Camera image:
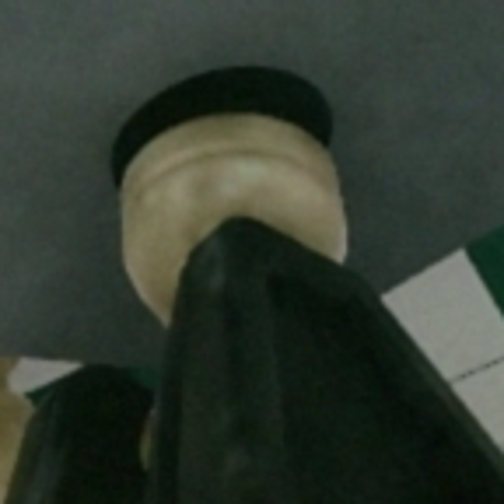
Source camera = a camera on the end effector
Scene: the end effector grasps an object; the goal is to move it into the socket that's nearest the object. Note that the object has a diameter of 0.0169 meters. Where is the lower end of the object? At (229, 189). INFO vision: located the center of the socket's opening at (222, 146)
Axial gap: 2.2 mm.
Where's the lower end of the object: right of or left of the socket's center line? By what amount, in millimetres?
left, 0.5 mm
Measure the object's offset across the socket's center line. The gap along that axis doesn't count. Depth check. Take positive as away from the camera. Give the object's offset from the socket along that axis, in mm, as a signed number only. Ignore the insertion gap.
+2.4
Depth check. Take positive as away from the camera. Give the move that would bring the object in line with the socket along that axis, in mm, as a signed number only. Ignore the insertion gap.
-2.4
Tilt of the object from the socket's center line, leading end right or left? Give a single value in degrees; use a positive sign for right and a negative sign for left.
+8
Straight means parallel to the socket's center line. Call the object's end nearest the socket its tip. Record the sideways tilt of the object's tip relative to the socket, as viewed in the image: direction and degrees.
Right, 8°
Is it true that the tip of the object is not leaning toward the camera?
Yes
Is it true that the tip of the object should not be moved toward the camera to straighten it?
No
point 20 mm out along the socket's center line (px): (290, 363)
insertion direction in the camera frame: [-0.22, -0.63, 0.75]
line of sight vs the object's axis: 46°
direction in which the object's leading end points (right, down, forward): [-0.05, -0.57, 0.82]
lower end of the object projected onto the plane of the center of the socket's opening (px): (222, 167)
